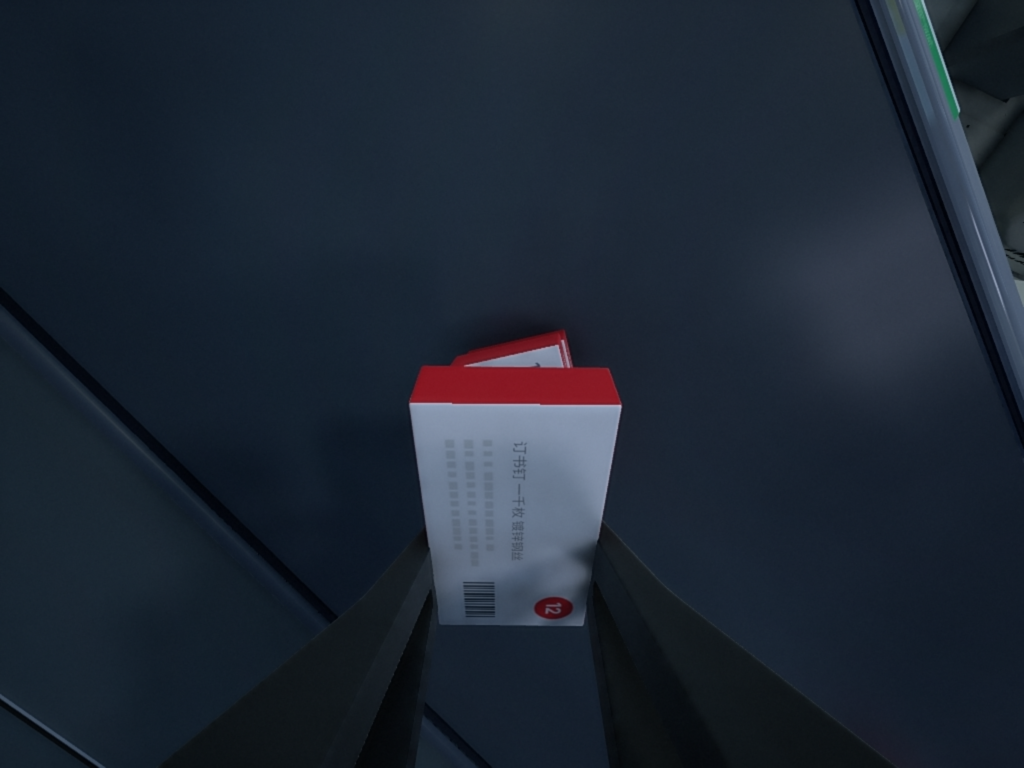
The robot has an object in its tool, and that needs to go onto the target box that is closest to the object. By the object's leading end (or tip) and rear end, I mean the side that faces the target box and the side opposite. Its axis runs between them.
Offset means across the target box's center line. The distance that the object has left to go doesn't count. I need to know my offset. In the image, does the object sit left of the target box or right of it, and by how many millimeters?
Left of it, 2.2 mm
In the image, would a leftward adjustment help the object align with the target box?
No
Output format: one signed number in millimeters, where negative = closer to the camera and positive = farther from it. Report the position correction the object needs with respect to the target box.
13.9
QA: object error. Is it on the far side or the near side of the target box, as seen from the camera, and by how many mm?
Near side, 13.9 mm
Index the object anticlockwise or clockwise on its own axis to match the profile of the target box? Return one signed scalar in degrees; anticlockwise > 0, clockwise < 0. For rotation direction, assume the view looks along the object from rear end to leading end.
+17
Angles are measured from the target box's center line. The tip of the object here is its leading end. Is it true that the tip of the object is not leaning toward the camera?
No
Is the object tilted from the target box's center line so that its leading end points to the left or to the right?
left
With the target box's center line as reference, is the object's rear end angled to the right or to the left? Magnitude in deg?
8° right
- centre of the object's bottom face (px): [513, 491]
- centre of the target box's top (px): [528, 450]
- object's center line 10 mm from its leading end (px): [513, 525]
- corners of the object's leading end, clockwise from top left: [421, 364], [609, 366], [577, 580], [445, 578]
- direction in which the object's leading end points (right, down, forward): [0.00, -0.53, 0.85]
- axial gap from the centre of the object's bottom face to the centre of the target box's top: 42.5 mm
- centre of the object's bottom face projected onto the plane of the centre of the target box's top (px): [528, 412]
